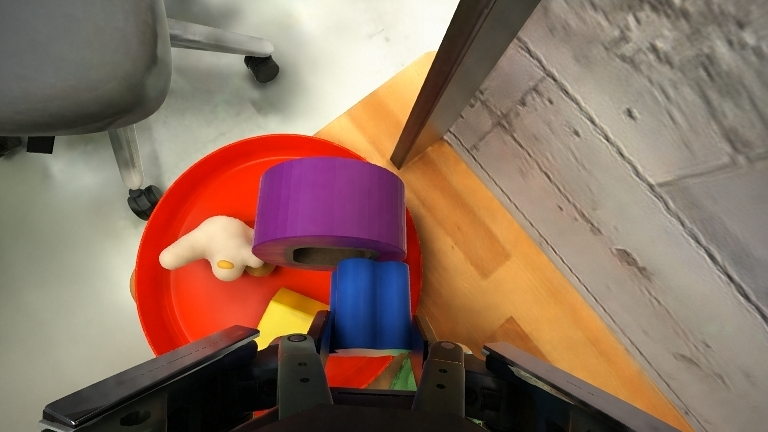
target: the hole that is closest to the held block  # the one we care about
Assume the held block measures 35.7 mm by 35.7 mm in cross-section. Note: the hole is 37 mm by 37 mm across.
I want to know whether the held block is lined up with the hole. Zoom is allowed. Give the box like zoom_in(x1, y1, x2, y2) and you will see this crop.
zoom_in(220, 152, 500, 432)
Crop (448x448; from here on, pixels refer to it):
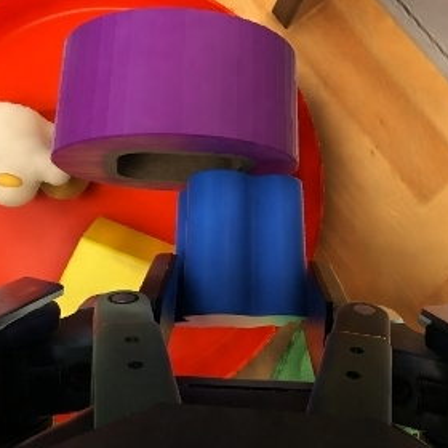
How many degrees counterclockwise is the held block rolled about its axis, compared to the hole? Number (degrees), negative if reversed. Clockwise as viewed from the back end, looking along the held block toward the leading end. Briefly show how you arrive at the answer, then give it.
Across its leading end, its midline runs from (183, 184) to (290, 193)
Matched to the hole, that would run from (182, 186) to (292, 192)
So it's rolled about 6° clockwise
=> -6
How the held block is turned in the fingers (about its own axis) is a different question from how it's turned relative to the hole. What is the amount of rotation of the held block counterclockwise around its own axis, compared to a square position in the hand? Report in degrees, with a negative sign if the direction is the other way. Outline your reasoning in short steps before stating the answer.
Across its leading end, its midline runs from (183, 184) to (290, 193)
Square in the fingers, that would run from (182, 189) to (294, 189)
So it's rolled about 15° clockwise
=> -15
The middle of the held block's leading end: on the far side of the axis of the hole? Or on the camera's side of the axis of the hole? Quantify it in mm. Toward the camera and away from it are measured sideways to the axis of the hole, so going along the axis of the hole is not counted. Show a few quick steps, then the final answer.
Leading end at (238, 189), hole at (177, 168)
Gap along the axis ≈ 5.1 mm
Pushed straight in, it lands at (238, 173)
Its miss has a component of 3.7 px away from the camera
Scale that way ≈ 0.7 px/mm
Offset = 3.7 / 0.7 = 5.3 mm
=> far side, 5.3 mm
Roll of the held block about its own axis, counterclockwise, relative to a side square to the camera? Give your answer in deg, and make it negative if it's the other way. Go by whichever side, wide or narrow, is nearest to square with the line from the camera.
-16
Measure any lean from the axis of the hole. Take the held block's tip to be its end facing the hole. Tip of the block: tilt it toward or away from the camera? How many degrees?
Toward, 7°
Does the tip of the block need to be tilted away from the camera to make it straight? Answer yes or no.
no
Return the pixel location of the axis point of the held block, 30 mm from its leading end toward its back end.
(238, 286)
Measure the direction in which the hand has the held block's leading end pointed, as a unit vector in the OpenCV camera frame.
[-0.02, -0.90, 0.44]
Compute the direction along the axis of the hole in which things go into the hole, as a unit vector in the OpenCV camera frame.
[0.00, -0.94, 0.33]
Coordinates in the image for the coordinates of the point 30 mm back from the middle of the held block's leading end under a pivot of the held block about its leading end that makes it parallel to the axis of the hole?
(237, 287)
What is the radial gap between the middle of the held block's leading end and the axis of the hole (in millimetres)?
20.0 mm
